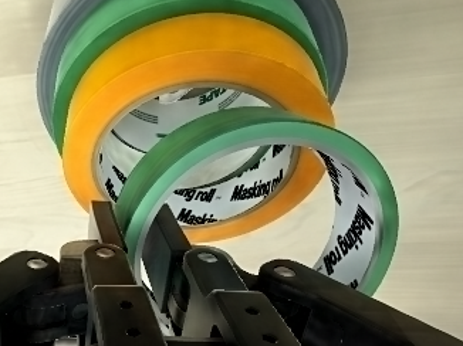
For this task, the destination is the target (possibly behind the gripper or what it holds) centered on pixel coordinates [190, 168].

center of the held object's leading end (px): (230, 229)
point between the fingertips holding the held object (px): (127, 228)
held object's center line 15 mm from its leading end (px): (245, 246)
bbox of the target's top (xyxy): [61, 49, 335, 244]
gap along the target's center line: 28.3 mm
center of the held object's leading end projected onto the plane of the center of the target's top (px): (223, 176)
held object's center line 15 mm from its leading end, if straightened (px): (235, 262)
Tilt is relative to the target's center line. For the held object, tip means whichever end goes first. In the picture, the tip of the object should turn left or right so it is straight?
right
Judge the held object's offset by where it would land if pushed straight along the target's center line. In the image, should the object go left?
Yes
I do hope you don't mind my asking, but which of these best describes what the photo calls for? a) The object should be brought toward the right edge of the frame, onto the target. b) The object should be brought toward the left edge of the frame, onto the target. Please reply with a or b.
b
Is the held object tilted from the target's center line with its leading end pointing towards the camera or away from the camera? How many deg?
26 degrees away
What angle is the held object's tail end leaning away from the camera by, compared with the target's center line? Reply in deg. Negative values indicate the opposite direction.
-26
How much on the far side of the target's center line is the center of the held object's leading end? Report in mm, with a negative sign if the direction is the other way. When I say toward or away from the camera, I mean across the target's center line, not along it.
7.2
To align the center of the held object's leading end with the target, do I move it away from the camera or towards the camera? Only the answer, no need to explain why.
towards
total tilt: 29 degrees
